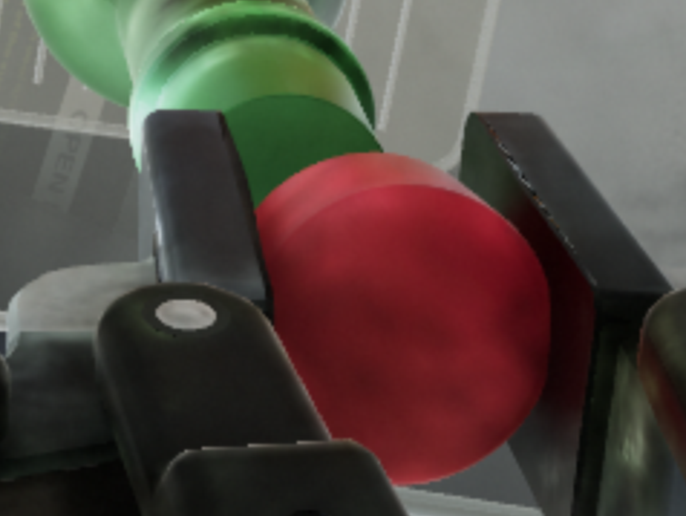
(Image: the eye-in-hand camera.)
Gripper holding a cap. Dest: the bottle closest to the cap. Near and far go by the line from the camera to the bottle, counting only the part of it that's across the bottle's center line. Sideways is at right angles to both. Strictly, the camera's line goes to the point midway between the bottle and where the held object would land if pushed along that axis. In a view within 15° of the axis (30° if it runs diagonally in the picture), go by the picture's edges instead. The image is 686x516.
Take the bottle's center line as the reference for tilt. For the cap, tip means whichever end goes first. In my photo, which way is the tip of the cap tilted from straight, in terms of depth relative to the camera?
Away from the camera
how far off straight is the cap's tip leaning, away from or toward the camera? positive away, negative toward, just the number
+8.7°
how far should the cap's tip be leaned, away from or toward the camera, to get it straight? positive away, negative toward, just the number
-8.7°
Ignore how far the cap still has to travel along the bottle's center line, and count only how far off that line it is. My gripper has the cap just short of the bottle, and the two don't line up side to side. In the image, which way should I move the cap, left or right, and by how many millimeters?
Left, 3.6 mm
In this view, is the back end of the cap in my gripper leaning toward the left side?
No
